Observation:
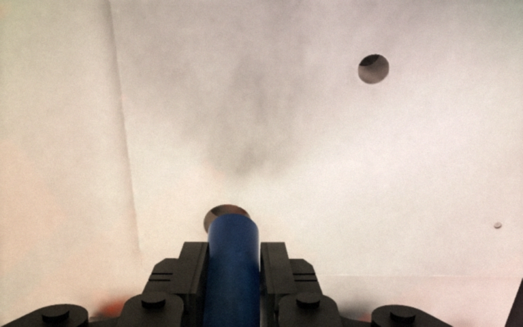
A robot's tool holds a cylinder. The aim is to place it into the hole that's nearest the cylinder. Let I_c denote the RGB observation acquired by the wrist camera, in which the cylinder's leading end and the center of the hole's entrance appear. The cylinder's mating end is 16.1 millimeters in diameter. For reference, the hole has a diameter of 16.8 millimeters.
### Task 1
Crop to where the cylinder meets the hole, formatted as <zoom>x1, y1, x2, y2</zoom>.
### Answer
<zoom>90, 17, 400, 327</zoom>
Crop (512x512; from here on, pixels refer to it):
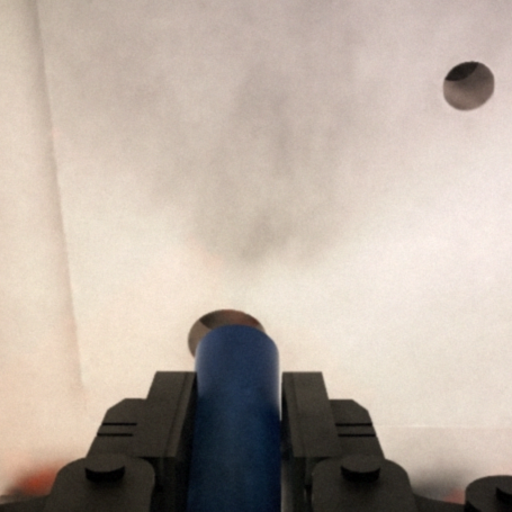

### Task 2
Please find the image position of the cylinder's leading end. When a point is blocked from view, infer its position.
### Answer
[237, 354]

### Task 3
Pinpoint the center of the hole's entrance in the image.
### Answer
[227, 342]

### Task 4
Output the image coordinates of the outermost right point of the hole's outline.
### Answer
[267, 344]

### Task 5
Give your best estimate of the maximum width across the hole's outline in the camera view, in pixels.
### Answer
79 px

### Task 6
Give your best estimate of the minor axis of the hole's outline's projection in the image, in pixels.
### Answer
62 px

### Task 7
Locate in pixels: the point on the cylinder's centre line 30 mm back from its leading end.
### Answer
[232, 479]

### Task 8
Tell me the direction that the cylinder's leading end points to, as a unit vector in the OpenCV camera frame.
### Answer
[-0.01, -0.58, 0.82]

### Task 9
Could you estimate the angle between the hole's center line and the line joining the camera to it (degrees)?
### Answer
38°

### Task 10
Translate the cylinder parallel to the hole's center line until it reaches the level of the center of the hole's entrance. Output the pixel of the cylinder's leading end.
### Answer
[240, 301]

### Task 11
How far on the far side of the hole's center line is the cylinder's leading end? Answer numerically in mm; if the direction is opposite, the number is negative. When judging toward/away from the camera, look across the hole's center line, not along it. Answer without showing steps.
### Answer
-11

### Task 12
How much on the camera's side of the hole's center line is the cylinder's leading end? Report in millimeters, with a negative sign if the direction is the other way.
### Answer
11

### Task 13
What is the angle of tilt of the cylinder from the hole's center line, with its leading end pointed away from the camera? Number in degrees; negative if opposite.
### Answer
-3

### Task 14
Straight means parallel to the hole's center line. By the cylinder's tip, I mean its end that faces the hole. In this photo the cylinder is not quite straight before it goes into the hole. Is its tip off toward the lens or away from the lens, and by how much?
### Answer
Toward the lens, 3°
